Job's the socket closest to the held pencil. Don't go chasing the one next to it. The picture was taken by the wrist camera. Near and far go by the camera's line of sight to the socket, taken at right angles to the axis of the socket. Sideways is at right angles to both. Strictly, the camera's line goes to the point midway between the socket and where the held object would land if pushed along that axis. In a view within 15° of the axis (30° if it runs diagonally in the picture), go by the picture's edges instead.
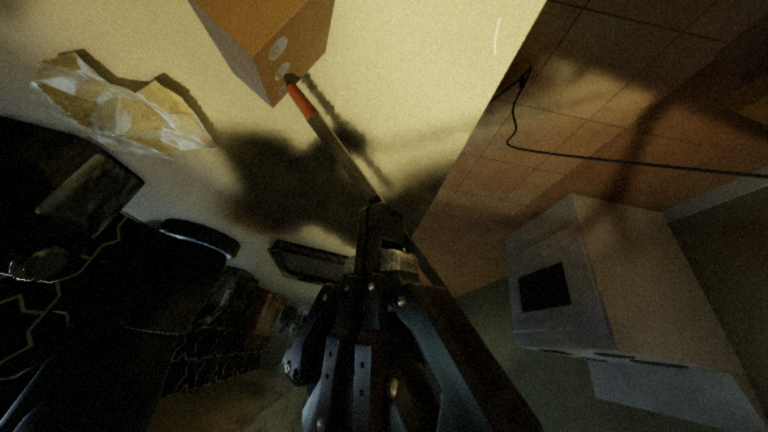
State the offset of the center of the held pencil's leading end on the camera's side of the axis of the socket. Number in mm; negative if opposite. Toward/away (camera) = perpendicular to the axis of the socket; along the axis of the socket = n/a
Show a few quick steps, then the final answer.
Leading end at (285, 79), socket at (282, 71)
Gap along the axis ≈ 3.6 mm
Pushed straight in, it lands at (278, 73)
Its miss has a component of 1.8 px toward the camera
Scale that way ≈ 0.79 px/mm
Offset = 1.8 / 0.79 = 2.3 mm
Final answer: 2.3

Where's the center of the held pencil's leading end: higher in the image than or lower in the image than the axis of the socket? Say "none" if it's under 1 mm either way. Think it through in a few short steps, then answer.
Leading end at (285, 79), socket at (282, 71)
Gap along the axis ≈ 3.6 mm
Pushed straight in, it lands at (278, 73)
Its miss has a component of 3.8 px down in the image
Scale that way ≈ 2.23 px/mm
Offset = 3.8 / 2.23 = 1.7 mm
Final answer: Lower

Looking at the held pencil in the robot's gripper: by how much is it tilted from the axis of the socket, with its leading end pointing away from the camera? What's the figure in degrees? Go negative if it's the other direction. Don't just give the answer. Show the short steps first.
If it were straight, the held pencil would be seen about 75° from end-on
It's seen about 77° from end-on
Its back end leans 77 - 75 = 2° away from the camera, so its leading end points toward the camera
Final answer: -2
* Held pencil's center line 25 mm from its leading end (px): (321, 128)
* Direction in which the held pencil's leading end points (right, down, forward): [-0.56, -0.73, -0.39]
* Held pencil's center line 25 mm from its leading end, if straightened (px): (328, 121)
